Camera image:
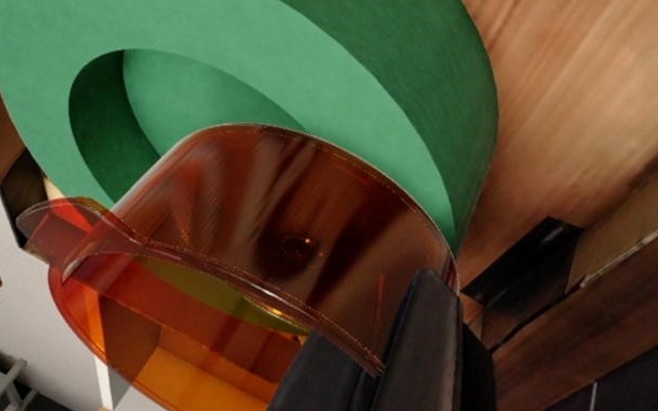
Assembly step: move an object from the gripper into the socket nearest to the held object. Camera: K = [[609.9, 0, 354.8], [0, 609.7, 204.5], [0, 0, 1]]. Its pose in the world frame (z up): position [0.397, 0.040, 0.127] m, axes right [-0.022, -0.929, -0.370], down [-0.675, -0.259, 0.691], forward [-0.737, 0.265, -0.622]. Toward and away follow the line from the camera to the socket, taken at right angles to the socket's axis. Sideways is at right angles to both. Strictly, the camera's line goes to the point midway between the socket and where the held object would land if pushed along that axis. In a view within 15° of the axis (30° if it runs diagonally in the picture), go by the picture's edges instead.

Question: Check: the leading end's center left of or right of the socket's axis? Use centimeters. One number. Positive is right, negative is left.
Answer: 2.67
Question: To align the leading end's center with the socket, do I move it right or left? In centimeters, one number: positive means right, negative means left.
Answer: -2.67
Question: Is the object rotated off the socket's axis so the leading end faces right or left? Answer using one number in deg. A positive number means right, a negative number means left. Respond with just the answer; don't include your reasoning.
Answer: -1
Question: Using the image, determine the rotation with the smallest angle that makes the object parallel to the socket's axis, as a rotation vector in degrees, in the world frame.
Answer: [-1, 0, 0]
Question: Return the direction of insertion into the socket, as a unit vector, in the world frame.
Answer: [0.00, 0.00, -1.00]
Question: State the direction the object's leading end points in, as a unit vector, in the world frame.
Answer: [0.00, 0.01, -1.00]
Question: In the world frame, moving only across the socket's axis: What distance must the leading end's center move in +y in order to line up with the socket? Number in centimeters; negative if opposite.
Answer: 2.65
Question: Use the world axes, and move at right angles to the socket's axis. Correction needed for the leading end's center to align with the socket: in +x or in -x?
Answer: +x
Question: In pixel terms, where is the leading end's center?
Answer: (305, 245)
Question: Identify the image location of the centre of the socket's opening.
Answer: (212, 192)
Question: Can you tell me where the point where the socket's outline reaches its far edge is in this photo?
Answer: (179, 257)
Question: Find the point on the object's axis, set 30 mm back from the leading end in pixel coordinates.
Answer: (249, 346)
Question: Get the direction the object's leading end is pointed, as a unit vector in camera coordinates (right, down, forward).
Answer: [0.36, -0.69, 0.63]
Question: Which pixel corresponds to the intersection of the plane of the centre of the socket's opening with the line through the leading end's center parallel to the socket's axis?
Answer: (309, 238)
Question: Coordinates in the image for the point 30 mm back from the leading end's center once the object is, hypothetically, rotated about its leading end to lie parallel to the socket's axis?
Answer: (247, 346)
